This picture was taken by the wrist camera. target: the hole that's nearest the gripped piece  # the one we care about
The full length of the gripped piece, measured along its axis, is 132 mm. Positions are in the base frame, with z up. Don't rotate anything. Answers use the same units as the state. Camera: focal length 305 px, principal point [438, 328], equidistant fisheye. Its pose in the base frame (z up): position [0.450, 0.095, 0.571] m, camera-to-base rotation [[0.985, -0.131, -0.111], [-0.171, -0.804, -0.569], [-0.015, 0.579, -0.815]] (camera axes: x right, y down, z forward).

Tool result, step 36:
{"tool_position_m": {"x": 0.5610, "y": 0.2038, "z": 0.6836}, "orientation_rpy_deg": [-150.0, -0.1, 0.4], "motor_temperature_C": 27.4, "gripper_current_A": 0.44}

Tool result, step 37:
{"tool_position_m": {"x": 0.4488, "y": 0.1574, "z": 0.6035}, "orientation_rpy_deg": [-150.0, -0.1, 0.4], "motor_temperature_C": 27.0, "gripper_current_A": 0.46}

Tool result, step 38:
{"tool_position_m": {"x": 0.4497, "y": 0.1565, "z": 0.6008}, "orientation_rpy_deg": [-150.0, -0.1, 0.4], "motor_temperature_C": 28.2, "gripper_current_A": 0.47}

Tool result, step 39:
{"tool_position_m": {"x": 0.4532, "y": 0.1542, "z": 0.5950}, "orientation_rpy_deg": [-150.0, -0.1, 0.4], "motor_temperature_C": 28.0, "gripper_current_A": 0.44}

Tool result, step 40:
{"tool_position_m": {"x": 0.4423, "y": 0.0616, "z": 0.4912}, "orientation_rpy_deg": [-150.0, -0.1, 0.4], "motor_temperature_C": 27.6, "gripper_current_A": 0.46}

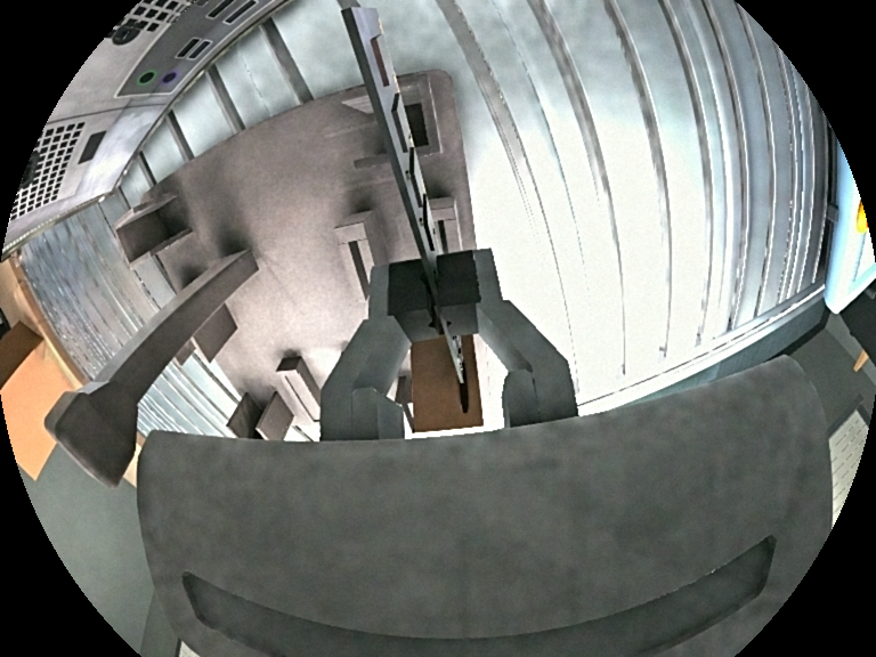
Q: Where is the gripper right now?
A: {"x": 0.4423, "y": 0.0616, "z": 0.4912}
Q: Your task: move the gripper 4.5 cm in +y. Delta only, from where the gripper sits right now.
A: {"x": 0.0000, "y": 0.0450, "z": 0.0000}
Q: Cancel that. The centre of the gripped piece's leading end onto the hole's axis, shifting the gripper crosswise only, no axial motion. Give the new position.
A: {"x": 0.4420, "y": 0.0556, "z": 0.5019}
